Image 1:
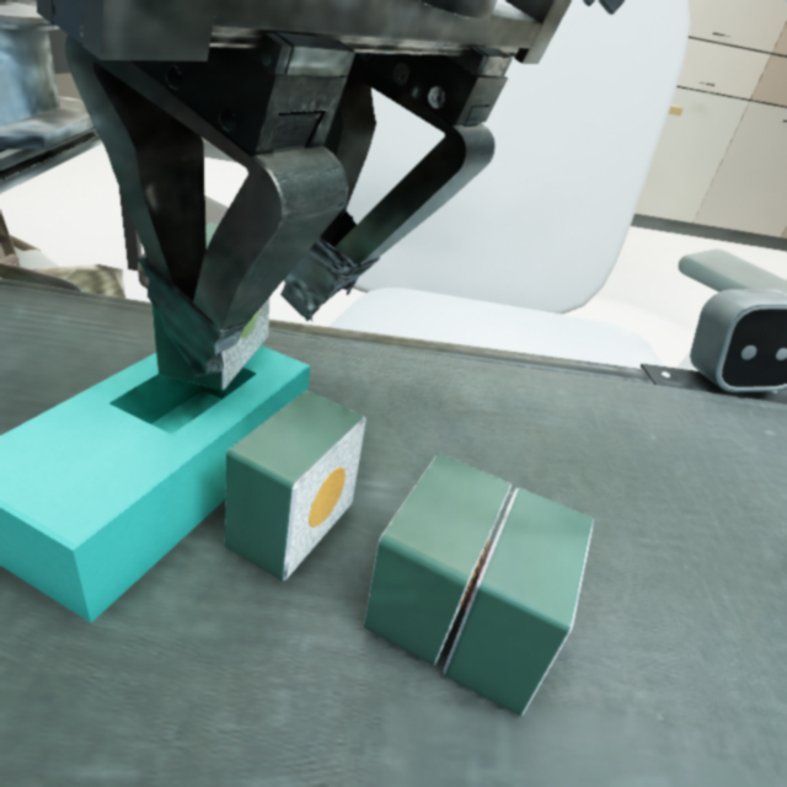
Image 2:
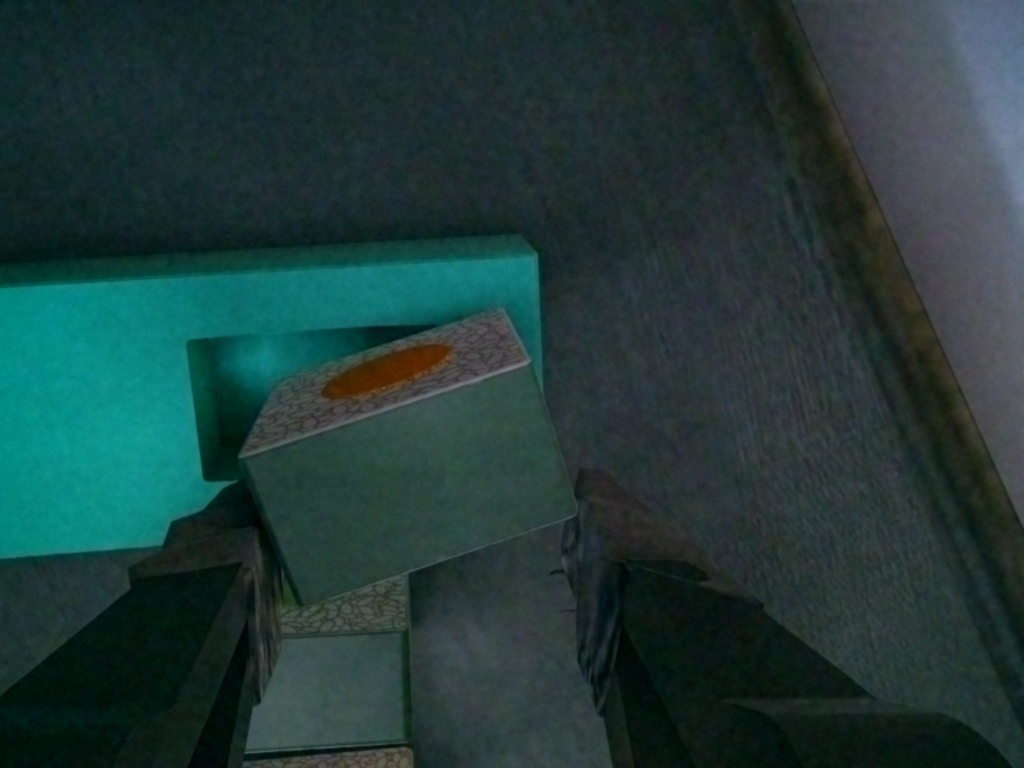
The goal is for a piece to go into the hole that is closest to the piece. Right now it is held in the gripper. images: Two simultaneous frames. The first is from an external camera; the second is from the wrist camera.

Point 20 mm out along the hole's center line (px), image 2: (309, 442)
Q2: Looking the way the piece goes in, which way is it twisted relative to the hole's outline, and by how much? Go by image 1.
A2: Counterclockwise, 15°
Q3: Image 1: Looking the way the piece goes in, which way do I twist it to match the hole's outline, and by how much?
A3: Clockwise, 15°
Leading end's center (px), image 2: (410, 404)
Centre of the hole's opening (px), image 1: (188, 387)
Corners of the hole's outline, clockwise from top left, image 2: (185, 337), (439, 321), (448, 465), (203, 484)
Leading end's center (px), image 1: (217, 355)
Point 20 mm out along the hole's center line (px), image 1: (184, 331)
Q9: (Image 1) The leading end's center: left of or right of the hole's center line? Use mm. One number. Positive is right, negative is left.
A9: 9.3
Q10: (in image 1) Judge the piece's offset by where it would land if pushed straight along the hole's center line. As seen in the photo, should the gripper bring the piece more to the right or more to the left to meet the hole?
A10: It should bring it more to the left.
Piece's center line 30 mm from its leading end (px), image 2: (414, 468)
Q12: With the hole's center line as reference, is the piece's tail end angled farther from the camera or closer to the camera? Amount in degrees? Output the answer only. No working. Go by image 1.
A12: 0°
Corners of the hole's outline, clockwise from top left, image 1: (107, 403), (200, 349), (258, 373), (172, 434)
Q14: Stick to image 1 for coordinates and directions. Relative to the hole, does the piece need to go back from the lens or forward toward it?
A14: Forward toward the lens, 10.8 mm.
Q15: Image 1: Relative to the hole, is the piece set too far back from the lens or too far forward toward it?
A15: Too far back from the lens, 10.8 mm.
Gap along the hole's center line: 5.0 mm
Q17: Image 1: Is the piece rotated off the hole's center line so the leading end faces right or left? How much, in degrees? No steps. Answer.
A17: Left, 1°
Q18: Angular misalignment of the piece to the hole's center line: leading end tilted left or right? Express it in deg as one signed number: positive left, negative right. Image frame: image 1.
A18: 1
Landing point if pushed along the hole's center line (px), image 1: (217, 367)
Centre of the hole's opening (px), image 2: (320, 403)
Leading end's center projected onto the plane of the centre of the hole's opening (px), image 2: (410, 395)
